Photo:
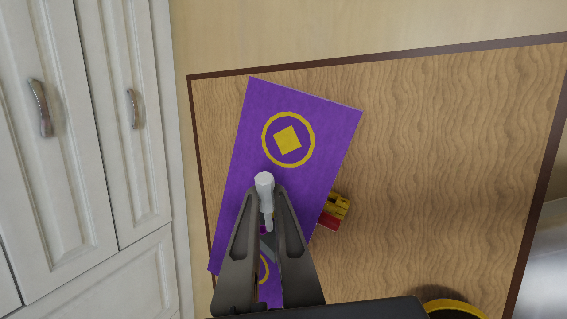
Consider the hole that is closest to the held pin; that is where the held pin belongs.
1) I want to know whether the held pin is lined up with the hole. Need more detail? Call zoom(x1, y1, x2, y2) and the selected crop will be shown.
zoom(230, 180, 330, 280)
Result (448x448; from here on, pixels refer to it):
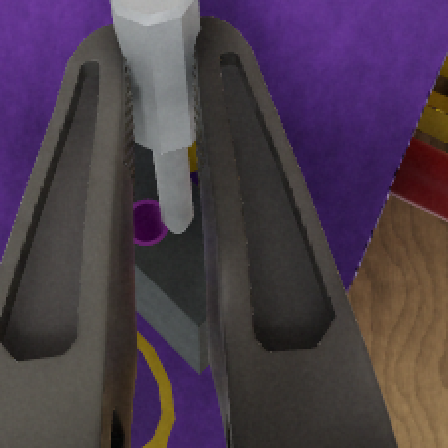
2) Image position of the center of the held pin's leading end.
[178, 226]
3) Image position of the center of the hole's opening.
[146, 222]
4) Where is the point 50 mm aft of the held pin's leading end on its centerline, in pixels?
[159, 48]
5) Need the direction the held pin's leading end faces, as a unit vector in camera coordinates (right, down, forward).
[0.02, 0.76, 0.65]
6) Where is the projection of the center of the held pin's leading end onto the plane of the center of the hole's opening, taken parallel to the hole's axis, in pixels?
[180, 249]
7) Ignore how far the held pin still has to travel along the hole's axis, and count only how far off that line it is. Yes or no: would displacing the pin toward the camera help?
No
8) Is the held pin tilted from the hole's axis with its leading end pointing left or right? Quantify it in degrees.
Right, 1°
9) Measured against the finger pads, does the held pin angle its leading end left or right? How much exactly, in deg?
0°
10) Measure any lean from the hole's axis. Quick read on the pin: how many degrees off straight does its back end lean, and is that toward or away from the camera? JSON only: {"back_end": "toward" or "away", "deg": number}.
{"back_end": "away", "deg": 12}
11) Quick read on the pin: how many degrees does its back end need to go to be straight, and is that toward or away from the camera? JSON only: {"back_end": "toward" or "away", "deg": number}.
{"back_end": "toward", "deg": 12}
